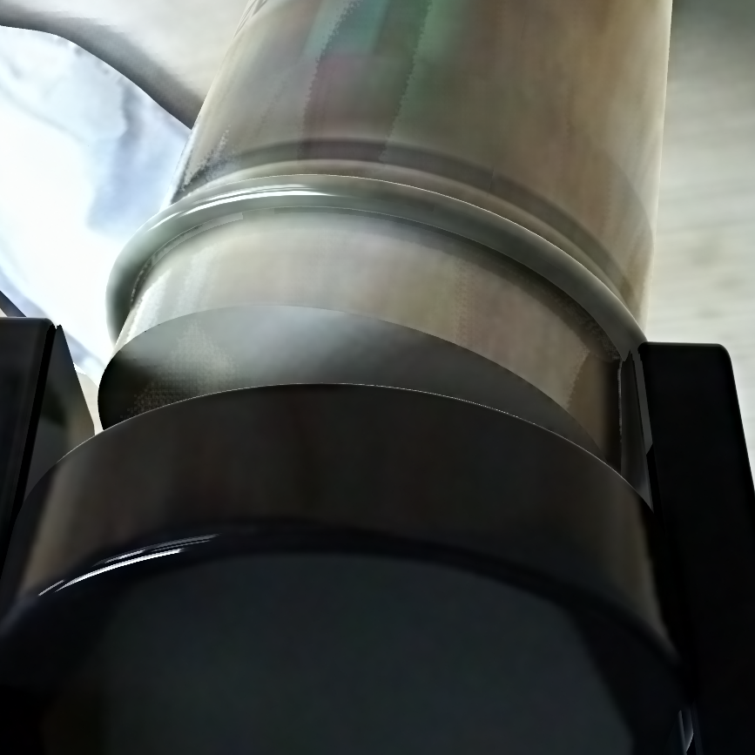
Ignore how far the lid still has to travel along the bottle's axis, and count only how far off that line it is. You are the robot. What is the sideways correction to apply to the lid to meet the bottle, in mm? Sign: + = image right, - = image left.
-1 mm

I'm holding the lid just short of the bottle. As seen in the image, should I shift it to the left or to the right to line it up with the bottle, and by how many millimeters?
To the left, 1 mm

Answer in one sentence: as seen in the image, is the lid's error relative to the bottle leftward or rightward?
Its error is rightward.

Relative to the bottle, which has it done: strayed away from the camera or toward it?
toward

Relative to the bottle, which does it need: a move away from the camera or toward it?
away

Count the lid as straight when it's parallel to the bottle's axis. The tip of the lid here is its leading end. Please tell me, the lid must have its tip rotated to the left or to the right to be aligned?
To the right.

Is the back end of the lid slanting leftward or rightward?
It slants rightward.

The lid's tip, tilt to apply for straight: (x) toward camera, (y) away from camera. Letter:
x

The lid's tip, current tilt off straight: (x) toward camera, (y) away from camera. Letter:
y

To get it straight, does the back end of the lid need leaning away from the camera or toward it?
Away from the camera
